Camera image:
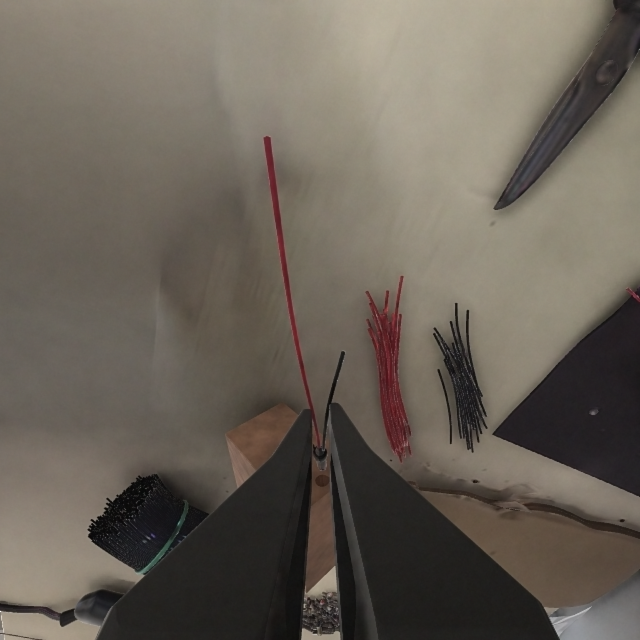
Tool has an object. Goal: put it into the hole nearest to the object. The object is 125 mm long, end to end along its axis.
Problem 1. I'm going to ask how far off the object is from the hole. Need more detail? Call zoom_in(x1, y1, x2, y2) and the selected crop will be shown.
zoom_in(220, 390, 390, 560)
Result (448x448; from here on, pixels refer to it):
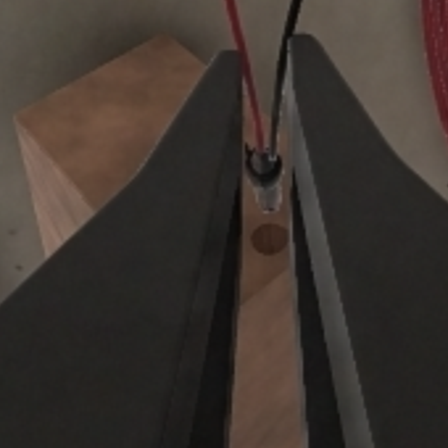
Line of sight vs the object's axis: 22°
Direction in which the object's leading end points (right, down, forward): [0.06, 0.71, 0.70]
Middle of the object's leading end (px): (269, 203)

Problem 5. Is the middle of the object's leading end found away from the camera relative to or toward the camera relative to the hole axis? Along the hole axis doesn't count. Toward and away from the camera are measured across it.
Toward

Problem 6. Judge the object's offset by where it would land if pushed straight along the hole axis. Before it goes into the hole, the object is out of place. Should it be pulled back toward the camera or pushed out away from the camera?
Pushed out
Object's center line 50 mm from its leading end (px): (247, 29)
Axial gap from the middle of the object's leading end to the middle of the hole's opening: 19 mm

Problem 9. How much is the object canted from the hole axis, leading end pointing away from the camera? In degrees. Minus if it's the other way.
19
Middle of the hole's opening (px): (271, 238)
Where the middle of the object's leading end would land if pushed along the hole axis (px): (275, 284)
